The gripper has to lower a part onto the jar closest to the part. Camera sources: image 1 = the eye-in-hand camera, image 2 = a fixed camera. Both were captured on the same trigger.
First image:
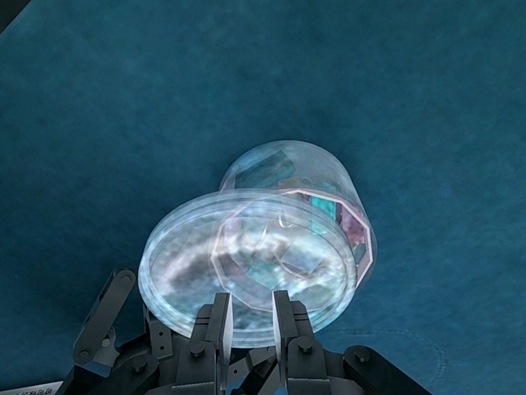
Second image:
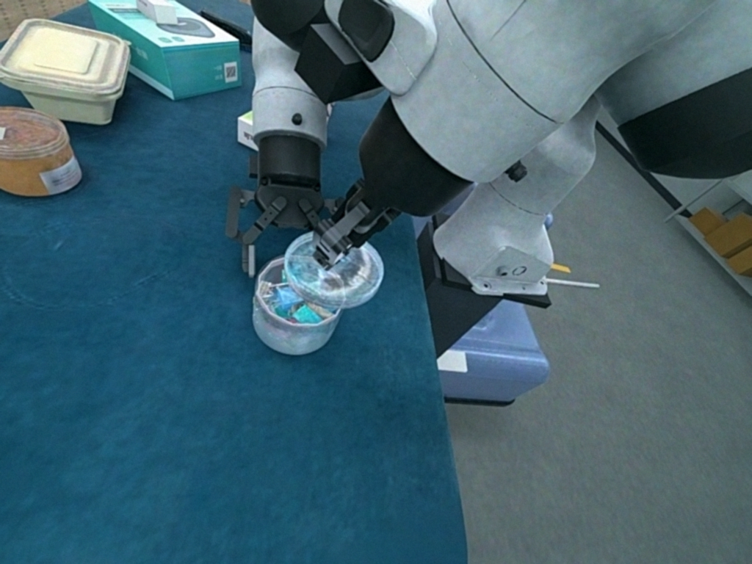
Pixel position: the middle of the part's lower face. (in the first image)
(249, 270)

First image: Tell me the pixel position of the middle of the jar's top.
(292, 259)

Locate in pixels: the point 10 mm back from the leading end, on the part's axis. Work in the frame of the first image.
(249, 286)

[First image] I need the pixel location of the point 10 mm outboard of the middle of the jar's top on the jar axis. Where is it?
(293, 271)

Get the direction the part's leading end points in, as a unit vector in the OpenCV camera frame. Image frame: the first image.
[-0.03, -0.62, 0.78]

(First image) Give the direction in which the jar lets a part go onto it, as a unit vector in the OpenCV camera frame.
[-0.01, -0.53, 0.85]

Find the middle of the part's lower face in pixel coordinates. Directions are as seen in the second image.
(334, 270)

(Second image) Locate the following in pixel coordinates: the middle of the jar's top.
(303, 288)

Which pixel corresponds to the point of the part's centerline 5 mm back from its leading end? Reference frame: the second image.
(334, 266)

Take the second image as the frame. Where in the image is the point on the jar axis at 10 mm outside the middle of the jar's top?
(304, 282)

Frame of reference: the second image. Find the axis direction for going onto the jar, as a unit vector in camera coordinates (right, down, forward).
[-0.32, 0.60, 0.73]

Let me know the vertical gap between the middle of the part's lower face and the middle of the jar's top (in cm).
2.59 cm

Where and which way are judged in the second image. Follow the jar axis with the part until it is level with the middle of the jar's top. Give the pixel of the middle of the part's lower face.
(328, 284)

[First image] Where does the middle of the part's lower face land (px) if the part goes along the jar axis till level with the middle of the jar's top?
(250, 237)

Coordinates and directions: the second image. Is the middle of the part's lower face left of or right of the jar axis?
Right

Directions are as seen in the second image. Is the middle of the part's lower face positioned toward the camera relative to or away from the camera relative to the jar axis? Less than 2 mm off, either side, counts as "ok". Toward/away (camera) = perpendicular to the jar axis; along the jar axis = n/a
Away

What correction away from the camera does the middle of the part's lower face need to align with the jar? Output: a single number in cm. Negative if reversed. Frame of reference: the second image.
-1.43

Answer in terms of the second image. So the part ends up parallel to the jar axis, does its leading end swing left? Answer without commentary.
Yes

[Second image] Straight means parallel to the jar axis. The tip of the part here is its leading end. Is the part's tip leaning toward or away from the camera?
It's leaning toward the camera.

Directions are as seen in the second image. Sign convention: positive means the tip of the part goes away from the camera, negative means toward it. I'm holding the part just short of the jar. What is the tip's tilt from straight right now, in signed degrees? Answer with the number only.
-1.7
